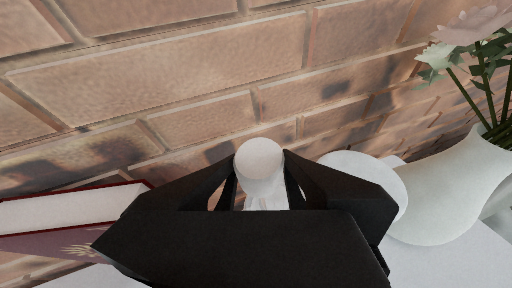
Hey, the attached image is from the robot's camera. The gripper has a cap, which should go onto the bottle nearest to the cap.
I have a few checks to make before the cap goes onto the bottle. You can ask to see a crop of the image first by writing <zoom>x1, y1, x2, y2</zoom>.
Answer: <zoom>220, 120, 340, 240</zoom>
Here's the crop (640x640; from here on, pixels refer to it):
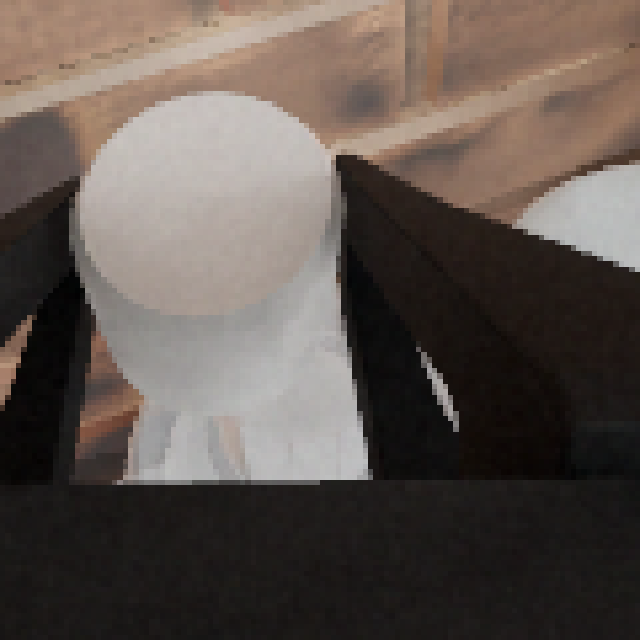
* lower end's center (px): (216, 295)
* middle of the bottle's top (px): (292, 351)
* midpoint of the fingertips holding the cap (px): (213, 202)
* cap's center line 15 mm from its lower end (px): (210, 249)
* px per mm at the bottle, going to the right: 5.8
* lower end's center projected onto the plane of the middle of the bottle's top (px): (228, 355)
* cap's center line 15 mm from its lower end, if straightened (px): (205, 239)
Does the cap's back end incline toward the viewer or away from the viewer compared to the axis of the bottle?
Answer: toward
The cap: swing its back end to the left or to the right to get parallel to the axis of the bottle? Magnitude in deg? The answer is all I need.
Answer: 2° left
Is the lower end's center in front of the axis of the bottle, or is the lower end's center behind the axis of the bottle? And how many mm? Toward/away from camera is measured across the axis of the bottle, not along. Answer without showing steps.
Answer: 1 mm behind
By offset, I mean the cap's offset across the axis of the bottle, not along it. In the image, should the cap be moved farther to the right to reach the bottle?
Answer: Yes
